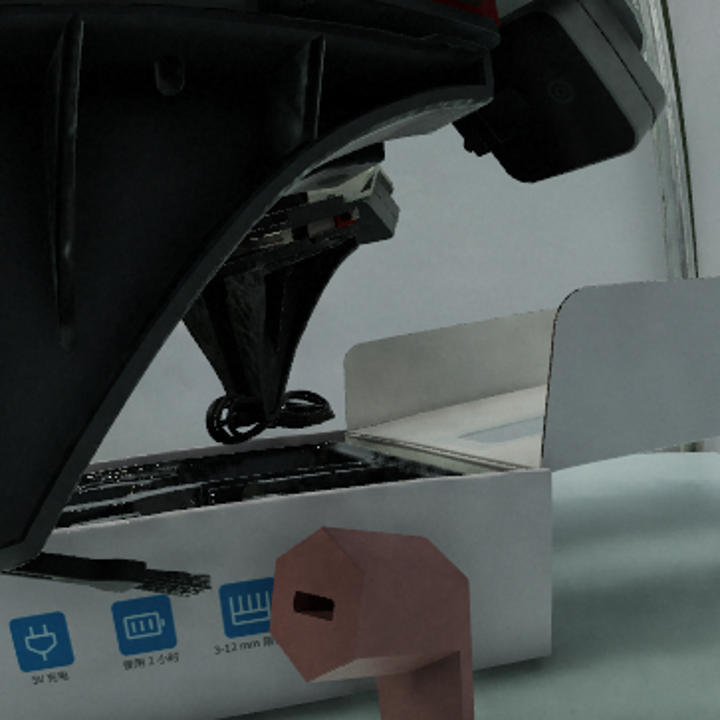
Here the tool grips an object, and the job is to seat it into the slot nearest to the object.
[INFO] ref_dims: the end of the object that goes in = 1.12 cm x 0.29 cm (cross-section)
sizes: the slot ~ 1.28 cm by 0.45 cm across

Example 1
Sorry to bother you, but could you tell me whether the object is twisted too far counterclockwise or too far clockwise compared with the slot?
Counterclockwise

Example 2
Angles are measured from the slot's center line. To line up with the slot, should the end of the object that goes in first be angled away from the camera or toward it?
away

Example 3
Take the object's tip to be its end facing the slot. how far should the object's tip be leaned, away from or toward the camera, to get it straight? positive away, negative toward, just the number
+10°

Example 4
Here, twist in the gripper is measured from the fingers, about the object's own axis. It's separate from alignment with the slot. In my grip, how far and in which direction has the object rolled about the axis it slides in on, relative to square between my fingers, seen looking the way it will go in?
15° counterclockwise

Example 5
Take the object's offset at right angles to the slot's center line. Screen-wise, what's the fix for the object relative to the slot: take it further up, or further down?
Take it further down on the screen.

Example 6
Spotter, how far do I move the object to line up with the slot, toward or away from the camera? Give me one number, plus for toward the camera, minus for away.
-2.9 mm

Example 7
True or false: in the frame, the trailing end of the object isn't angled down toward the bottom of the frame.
True
